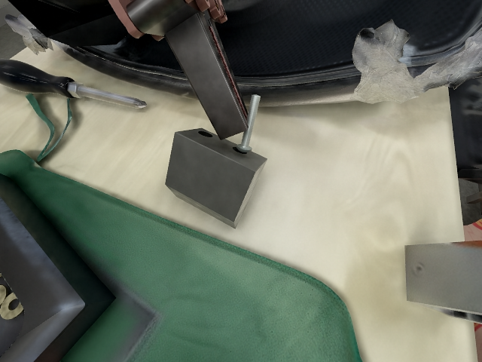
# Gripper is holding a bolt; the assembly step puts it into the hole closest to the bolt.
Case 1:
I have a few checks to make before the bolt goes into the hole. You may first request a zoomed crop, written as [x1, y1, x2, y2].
[200, 90, 300, 190]
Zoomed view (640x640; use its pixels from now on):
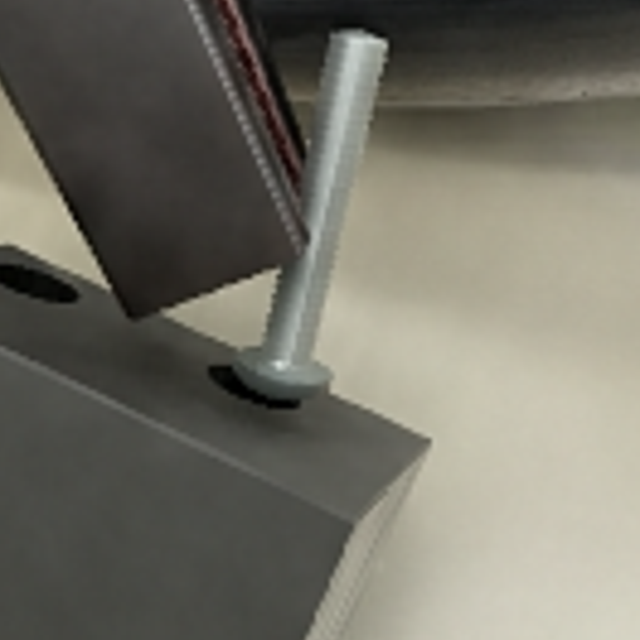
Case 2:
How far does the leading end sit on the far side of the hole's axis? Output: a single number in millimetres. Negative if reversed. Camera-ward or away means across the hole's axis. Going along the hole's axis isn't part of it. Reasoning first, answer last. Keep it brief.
Leading end at [277, 393], hole at [254, 386]
Gap along the axis ≈ 3.0 mm
Pushed straight in, it lands at [268, 417]
Its miss has a component of 23.7 px towards the camera
Scale that way ≈ 2.67 px/mm
Offset = 23.7 / 2.67 = 8.9 mm
So: -8.9
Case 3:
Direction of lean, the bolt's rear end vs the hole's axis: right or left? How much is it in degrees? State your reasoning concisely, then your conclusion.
Leading end at [277, 393]
30 mm back along its center line: [341, 115]
If it were straight, that would be at [378, 126]
The difference has a component of 38.1 px left
At about 9.94 px/mm, that's 38.1 / 9.94 = 3.8 mm
Its rear end leans asin(3.8 / 30) = 7° that way, so its leading end points right
So: left, 7°
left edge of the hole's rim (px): [206, 368]
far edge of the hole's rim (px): [259, 372]
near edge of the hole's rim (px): [248, 400]
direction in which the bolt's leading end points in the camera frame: [-0.21, 0.86, 0.46]
